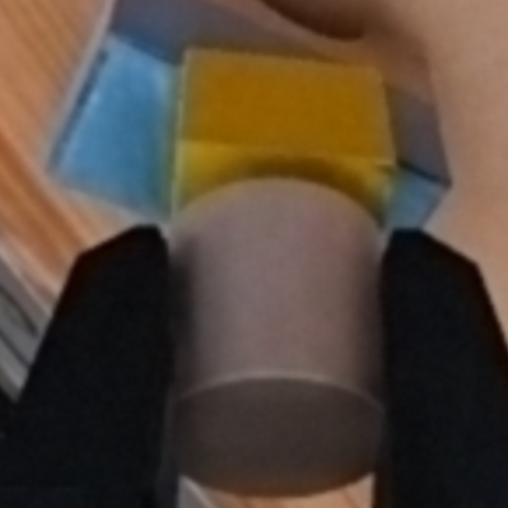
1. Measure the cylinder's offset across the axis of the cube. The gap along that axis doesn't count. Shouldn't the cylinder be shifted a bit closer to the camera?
No
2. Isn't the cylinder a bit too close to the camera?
Yes
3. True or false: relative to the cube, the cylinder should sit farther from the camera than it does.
True
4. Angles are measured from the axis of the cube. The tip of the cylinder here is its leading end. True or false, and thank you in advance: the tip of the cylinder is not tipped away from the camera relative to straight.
True
